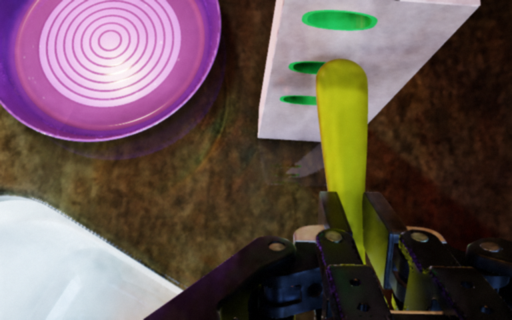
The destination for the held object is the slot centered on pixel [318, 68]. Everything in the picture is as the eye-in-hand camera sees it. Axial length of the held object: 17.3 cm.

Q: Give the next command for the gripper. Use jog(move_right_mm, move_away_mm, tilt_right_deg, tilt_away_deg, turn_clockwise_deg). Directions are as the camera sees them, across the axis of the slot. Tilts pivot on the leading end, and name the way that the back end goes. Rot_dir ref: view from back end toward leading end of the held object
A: jog(-9.9, 15.5, -2, -7, 0)

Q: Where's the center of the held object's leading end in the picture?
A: [340, 59]

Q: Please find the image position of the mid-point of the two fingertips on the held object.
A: [347, 214]

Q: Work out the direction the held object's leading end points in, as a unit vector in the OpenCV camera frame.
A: [-0.01, -0.99, 0.14]

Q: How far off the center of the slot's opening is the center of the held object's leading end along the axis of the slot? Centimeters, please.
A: 0.4 cm
